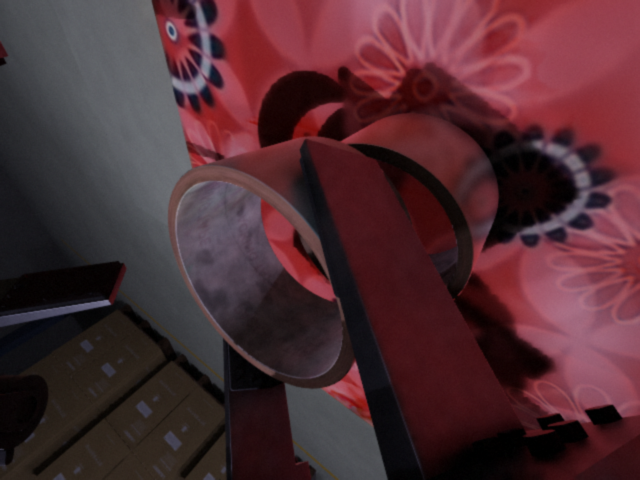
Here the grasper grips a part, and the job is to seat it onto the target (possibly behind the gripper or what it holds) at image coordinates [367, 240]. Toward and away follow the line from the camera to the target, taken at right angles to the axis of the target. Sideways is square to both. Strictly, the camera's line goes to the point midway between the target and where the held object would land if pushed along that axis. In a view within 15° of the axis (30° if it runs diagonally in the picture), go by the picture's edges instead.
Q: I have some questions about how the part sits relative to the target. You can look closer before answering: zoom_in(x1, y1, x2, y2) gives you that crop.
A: zoom_in(140, 20, 510, 390)
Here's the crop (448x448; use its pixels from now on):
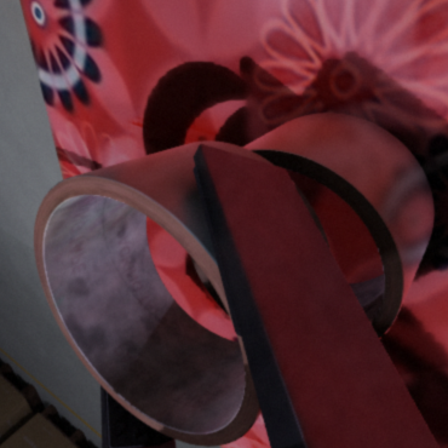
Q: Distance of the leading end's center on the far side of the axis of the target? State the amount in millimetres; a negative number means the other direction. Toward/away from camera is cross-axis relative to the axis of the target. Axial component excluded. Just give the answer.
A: 9
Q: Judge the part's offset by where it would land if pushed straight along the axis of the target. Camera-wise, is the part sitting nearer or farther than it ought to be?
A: farther
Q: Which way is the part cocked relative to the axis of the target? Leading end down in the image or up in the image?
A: down
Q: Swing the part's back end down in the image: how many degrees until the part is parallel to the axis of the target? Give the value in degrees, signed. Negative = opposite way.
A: 3
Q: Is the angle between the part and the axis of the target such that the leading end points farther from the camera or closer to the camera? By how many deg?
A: farther, 6°
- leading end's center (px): [221, 258]
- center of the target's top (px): [275, 266]
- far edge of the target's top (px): [223, 311]
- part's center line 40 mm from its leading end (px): [147, 312]
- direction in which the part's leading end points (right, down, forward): [0.56, -0.42, 0.72]
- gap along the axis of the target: 9 mm
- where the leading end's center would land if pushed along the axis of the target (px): [234, 247]
